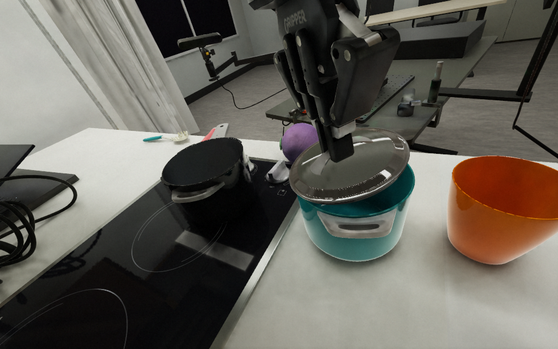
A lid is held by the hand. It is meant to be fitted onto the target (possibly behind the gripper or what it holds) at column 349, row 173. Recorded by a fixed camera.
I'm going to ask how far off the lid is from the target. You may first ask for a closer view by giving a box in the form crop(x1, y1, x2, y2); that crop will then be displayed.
crop(230, 20, 490, 280)
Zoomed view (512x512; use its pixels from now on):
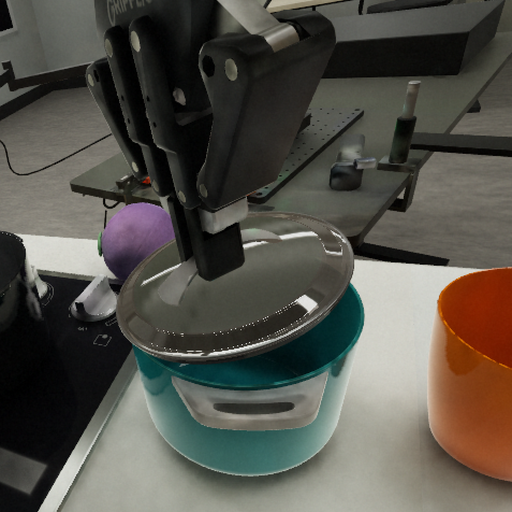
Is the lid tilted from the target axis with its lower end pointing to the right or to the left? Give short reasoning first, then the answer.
Lower end at (224, 282)
10 mm back along its center line: (218, 265)
If it were straight, that would be at (223, 265)
The difference has a component of 4.9 px to the left
At about 2.15 px/mm, that's 4.9 / 2.15 = 2.3 mm
Its back end leans asin(2.3 / 10) = 13° that way, so its lower end points to the right
Final answer: right
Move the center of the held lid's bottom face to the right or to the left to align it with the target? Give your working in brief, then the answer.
Lower end at (224, 282), target at (236, 301)
Gap along the axis ≈ 12.5 mm
Pushed straight on, it lands at (224, 301)
Its miss has a component of 11.5 px to the left
Scale that way ≈ 2.04 px/mm
Offset = 11.5 / 2.04 = 5.6 mm
Final answer: right
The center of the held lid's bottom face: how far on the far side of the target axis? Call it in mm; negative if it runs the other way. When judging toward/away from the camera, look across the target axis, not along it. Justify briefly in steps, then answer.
Lower end at (224, 282), target at (236, 301)
Gap along the axis ≈ 12.5 mm
Pushed straight on, it lands at (224, 301)
Its miss has a component of 0.4 px further from the camera
Scale that way ≈ 1.21 px/mm
Offset = 0.4 / 1.21 = 0.3 mm
Final answer: 0.3
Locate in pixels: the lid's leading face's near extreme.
(224, 362)
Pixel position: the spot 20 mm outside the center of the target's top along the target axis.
(235, 269)
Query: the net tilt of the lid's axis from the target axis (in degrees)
13 deg
